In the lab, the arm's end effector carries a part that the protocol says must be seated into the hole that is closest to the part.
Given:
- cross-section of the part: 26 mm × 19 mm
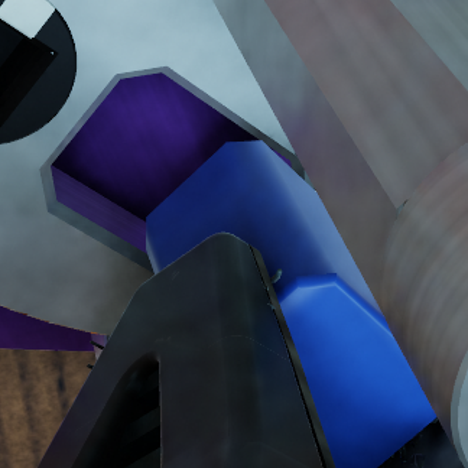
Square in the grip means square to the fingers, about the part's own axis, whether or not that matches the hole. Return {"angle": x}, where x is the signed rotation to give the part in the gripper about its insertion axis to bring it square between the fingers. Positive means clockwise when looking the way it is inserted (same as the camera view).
{"angle": -8}
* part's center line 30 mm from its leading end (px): (325, 381)
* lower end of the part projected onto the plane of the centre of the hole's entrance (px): (250, 225)
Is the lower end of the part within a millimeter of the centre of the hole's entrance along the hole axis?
no
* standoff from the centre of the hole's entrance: 3.1 mm
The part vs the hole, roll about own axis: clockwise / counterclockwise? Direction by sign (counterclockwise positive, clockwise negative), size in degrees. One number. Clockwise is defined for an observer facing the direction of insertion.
-8
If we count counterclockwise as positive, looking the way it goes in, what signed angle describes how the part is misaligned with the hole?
-8°
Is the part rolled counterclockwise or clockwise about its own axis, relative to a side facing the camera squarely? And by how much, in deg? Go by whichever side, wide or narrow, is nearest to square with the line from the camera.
counterclockwise, 19°
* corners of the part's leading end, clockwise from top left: (126, 229), (243, 121), (376, 247), (267, 344)
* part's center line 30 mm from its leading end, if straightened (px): (320, 387)
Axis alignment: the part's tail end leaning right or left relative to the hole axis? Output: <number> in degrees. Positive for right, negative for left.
1
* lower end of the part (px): (255, 238)
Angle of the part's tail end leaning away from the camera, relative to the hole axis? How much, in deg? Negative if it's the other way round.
-1
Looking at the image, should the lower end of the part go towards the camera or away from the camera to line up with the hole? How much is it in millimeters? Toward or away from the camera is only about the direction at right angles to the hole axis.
towards, 9.2 mm
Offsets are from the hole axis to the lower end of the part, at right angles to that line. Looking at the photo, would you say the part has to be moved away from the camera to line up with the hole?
No
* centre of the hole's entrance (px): (177, 185)
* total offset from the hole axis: 11.2 mm
